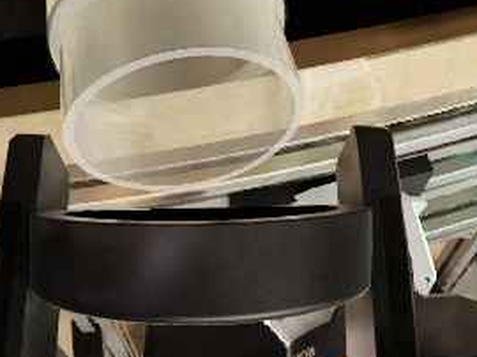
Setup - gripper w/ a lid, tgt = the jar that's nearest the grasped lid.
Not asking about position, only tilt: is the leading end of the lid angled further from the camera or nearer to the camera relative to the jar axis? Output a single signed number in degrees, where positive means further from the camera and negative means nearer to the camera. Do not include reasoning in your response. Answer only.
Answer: -29
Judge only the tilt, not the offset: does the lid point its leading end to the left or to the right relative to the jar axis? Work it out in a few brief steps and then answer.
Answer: Leading end at x=200, y=213
10 mm back along its center line: x=201, y=277
If it were straight, that would be at x=212, y=272
The difference has a component of 11.5 px to the left
At about 6.84 px/mm, that's 11.5 / 6.84 = 1.7 mm
Its rear end leans asin(1.7 / 10) = 10° that way, so its leading end points to the right
So: Right
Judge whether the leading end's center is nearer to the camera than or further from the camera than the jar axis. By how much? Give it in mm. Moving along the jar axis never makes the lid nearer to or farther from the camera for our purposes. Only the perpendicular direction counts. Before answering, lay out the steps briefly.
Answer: Leading end at x=200, y=213, jar at x=186, y=129
Gap along the axis ≈ 16.1 mm
Pushed straight on, it lands at x=184, y=127
Its miss has a component of 1.8 px nearer to the camera
Scale that way ≈ 3.34 px/mm
Offset = 1.8 / 3.34 = 0.5 mm
So: Nearer, 0.5 mm
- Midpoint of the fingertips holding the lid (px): x=202, y=139
